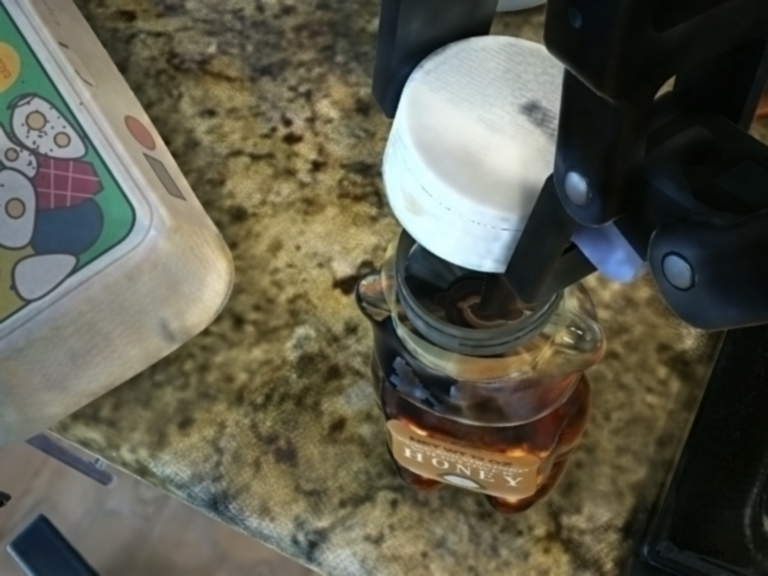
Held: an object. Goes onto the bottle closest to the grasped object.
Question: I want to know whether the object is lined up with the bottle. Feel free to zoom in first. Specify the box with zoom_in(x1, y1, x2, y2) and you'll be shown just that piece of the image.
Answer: zoom_in(280, 30, 650, 400)
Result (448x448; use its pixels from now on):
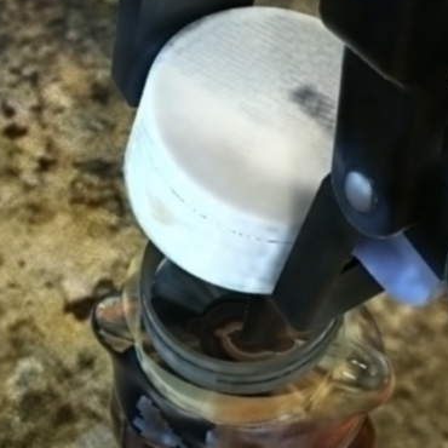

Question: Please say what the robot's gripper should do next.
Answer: Tilt the object's tail end 12.6° left and 3.6° to the near side, pivoting on its bottom. Move the object 12.5 mm to the near side. Then push it straight on.

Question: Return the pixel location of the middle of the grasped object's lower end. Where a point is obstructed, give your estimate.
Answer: (250, 181)

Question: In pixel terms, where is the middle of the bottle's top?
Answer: (242, 272)

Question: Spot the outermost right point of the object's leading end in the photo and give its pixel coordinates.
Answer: (373, 197)

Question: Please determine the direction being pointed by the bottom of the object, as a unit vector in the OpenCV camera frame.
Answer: [-0.13, 0.44, 0.89]

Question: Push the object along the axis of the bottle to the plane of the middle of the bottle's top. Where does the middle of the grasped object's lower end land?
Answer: (249, 204)

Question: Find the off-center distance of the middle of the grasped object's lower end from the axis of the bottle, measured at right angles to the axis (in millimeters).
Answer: 12.5 mm
